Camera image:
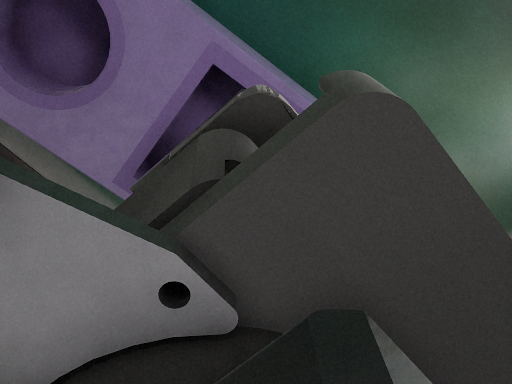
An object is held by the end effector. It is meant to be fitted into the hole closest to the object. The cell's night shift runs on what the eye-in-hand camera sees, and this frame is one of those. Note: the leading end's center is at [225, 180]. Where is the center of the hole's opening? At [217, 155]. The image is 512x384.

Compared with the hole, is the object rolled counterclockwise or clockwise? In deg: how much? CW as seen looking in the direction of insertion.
Clockwise, 12.1 degrees
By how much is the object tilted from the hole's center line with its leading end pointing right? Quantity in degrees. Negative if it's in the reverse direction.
-1.5
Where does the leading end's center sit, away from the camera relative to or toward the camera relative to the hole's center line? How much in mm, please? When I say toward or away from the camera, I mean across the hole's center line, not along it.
Away, 2.8 mm
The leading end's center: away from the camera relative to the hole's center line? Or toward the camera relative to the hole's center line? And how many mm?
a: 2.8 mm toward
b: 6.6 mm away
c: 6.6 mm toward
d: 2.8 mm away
d
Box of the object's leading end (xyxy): [131, 87, 319, 262]
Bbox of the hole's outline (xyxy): [132, 63, 304, 236]
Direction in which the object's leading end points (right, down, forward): [-0.04, -0.37, 0.93]
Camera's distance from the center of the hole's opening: 20.8 cm
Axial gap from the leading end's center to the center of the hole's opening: 21.0 mm
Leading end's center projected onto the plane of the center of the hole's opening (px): [227, 163]
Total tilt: 2.1 degrees
